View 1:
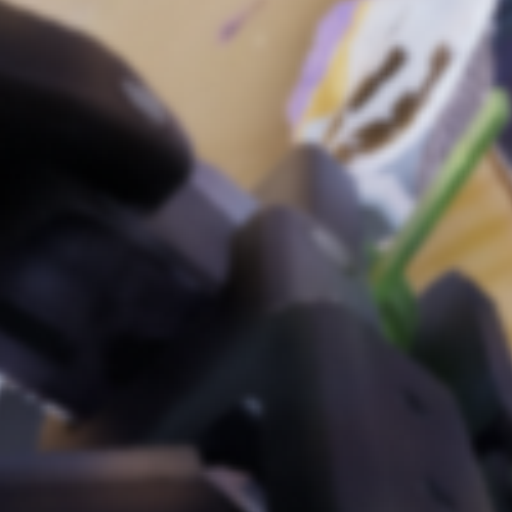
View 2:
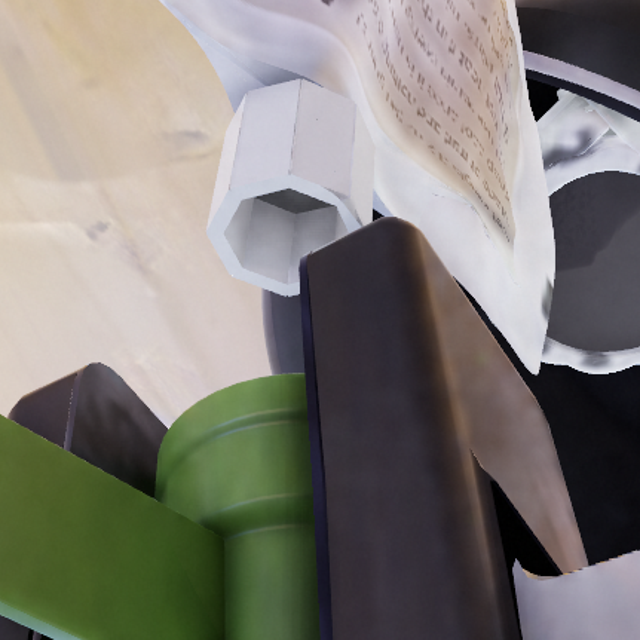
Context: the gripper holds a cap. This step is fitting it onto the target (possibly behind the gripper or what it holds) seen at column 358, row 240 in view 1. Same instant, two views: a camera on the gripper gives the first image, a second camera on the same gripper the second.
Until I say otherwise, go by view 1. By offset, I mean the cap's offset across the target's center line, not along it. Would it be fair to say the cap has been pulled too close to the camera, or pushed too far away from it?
pushed
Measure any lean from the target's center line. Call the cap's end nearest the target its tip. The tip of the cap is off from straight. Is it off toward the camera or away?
toward
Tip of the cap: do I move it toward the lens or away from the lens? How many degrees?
Away from the lens, 4°
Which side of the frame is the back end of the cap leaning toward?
Right
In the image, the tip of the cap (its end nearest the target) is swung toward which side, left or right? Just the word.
left
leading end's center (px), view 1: (333, 310)
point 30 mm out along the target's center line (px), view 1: (329, 321)
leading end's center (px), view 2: (299, 459)
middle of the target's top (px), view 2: (288, 238)
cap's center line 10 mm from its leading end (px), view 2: (300, 599)
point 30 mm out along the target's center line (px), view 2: (249, 587)
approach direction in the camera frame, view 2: [0.08, -0.65, 0.75]
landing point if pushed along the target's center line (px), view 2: (316, 252)
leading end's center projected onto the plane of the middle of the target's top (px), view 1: (352, 259)
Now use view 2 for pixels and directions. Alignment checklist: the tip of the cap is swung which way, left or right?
left
